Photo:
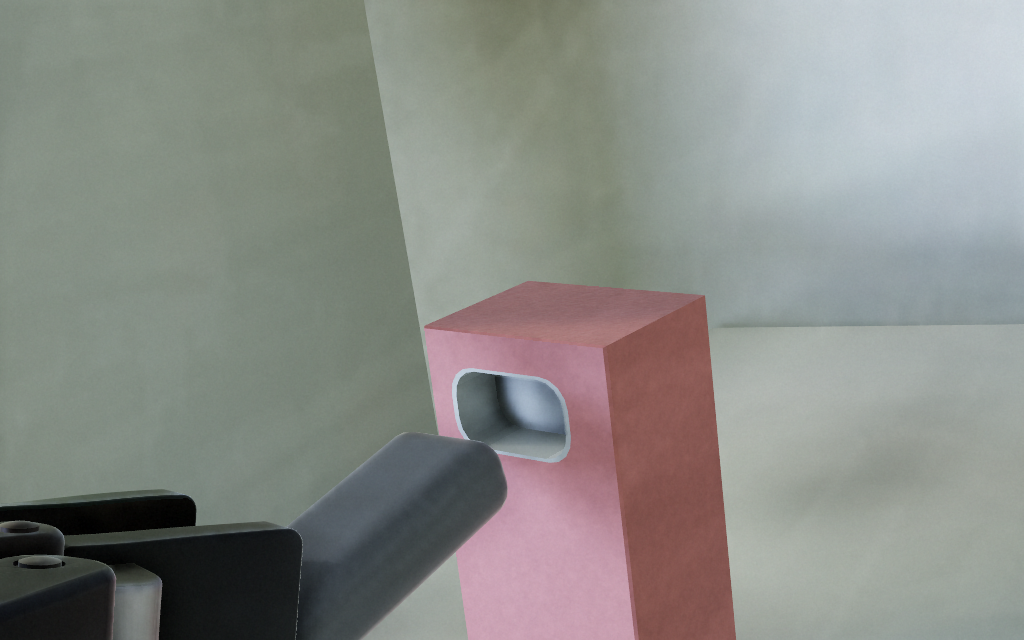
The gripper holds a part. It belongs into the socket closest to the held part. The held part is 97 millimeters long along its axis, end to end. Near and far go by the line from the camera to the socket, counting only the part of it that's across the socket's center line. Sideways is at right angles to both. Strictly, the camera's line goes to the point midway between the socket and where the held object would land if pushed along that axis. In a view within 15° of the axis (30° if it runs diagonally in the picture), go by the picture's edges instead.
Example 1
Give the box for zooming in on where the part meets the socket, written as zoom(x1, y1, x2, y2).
zoom(240, 180, 680, 620)
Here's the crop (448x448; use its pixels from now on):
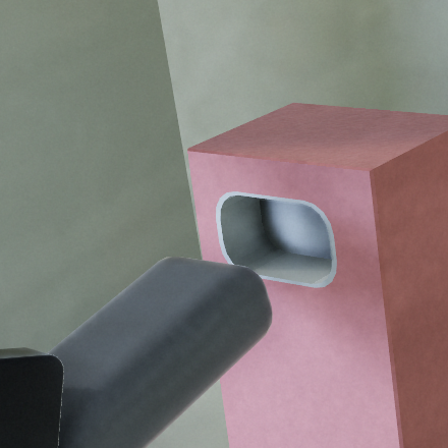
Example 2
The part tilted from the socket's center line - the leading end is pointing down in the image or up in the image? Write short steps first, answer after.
Leading end at [226, 284]
30 mm back along its center line: [112, 383]
If it were straight, that would be at [103, 351]
The difference has a component of 33.5 px down in the image
At about 6.35 px/mm, that's 33.5 / 6.35 = 5.3 mm
Its rear end leans asin(5.3 / 30) = 10° that way, so its leading end points up in the image
So: Up
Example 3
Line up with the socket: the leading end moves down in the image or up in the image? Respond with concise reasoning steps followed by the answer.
Leading end at [226, 284], socket at [274, 239]
Gap along the axis ≈ 14.7 mm
Pushed straight in, it lands at [279, 255]
Its miss has a component of 16.7 px down in the image
Scale that way ≈ 5.63 px/mm
Offset = 16.7 / 5.63 = 3.0 mm
So: Up
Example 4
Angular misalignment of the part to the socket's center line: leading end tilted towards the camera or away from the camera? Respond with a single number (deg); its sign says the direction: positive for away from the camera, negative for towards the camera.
-5
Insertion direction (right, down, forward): [0.62, -0.28, 0.73]
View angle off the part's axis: 52°
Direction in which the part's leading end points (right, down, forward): [0.58, -0.46, 0.67]
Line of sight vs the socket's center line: 45°
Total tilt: 11°
